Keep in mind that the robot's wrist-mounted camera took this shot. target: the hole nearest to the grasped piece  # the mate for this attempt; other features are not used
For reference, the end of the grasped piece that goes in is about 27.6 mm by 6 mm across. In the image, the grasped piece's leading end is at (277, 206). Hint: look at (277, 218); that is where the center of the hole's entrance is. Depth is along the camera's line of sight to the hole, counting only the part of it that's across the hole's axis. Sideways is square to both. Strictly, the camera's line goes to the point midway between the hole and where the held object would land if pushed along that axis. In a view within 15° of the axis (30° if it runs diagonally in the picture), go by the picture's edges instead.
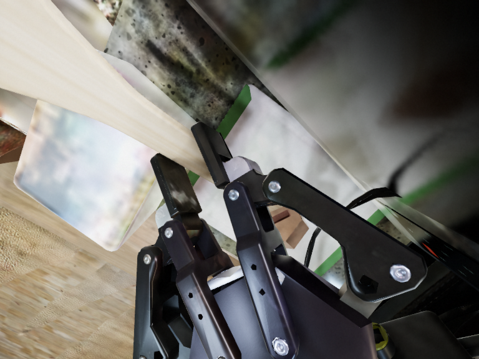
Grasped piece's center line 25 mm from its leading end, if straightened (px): (268, 195)
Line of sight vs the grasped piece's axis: 25°
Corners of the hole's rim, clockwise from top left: (264, 221), (287, 209), (290, 216), (266, 227)
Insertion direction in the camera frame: [0.52, 0.54, 0.66]
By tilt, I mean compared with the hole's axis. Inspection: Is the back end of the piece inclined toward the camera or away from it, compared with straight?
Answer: The back end is inclined 12° toward the camera.
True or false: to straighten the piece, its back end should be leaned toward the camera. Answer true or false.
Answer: false
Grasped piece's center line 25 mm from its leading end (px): (268, 201)
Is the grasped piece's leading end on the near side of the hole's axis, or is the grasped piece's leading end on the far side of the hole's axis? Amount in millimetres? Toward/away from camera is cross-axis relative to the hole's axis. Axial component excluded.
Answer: 1 mm to the far side
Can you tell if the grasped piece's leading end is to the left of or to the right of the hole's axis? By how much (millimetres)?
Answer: 10 mm right
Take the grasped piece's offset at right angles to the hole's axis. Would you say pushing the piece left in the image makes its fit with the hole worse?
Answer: No
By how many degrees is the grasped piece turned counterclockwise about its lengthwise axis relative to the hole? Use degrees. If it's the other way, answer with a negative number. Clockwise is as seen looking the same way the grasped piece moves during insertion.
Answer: -5
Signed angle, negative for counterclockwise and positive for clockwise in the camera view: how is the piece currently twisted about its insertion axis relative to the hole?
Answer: 5°
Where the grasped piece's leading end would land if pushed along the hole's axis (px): (282, 212)
